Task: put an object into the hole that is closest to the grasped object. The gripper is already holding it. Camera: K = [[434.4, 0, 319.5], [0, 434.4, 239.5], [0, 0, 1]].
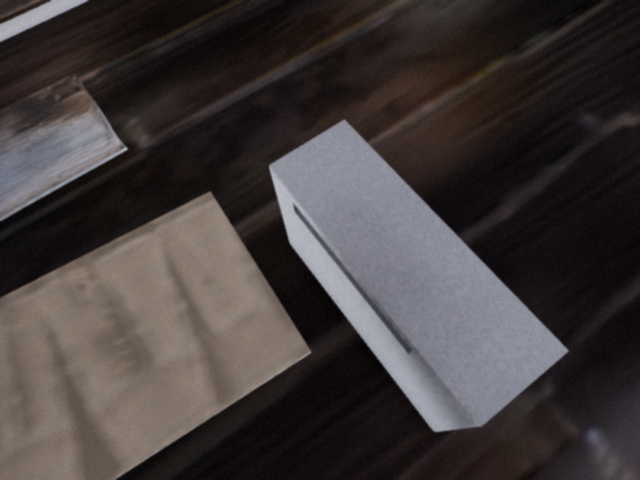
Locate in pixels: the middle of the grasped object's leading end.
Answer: x=256, y=265
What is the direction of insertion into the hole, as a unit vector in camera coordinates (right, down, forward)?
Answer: [0.81, -0.54, 0.21]
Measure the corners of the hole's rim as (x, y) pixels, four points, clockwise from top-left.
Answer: x=292, y=201, x=411, y=349, x=408, y=354, x=294, y=211
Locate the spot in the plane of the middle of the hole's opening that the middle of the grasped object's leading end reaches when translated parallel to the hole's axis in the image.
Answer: x=324, y=220
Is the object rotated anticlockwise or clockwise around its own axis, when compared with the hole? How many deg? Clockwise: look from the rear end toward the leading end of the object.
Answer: anticlockwise, 1°
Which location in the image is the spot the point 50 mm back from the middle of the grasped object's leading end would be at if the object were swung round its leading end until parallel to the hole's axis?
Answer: x=109, y=362
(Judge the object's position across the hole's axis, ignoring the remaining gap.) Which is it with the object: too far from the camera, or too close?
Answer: Too close to the camera, 17.5 mm.
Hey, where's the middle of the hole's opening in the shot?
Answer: x=347, y=273
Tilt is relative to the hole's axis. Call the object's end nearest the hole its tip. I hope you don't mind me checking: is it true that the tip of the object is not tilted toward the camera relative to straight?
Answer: Yes
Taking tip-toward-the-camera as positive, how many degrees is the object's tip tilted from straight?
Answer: -2 degrees
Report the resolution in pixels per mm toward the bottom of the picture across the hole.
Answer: 2.8
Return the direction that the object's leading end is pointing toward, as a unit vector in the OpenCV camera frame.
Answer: [0.84, -0.49, 0.24]
